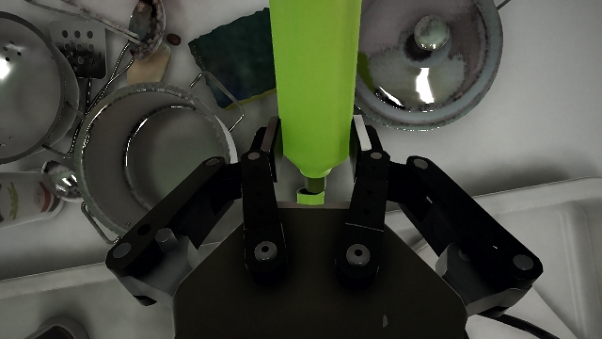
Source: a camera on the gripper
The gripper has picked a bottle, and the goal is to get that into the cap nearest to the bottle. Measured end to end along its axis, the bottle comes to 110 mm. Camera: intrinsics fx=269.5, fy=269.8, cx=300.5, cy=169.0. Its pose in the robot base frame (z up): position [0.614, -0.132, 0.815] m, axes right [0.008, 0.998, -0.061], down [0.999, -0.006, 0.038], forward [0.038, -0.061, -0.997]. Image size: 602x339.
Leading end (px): [315, 186]
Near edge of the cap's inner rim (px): [310, 194]
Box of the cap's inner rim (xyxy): [298, 187, 322, 194]
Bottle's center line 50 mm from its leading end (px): [315, 118]
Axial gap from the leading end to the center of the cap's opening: 4.3 mm
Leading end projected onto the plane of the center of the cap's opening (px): [315, 192]

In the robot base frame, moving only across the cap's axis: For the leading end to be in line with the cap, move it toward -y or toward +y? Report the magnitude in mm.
-y, 3.6 mm

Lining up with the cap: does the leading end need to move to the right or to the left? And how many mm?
Left, 3.5 mm

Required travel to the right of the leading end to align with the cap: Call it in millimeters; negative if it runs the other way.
-3.5

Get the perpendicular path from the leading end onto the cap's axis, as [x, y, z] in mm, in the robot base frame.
[-0.7, -3.6, -3.1]

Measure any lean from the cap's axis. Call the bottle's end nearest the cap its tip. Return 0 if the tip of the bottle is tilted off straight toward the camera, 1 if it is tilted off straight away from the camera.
1

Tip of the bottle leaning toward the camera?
No

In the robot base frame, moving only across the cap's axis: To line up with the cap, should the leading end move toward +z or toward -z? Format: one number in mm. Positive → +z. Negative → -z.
-3.1

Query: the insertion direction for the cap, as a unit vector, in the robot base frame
[0.98, 0.00, -0.21]

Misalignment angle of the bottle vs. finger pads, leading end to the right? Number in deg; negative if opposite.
0

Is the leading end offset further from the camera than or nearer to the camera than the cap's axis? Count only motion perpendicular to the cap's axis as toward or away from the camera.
Nearer

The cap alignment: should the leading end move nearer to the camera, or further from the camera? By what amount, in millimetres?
Further, 3.3 mm
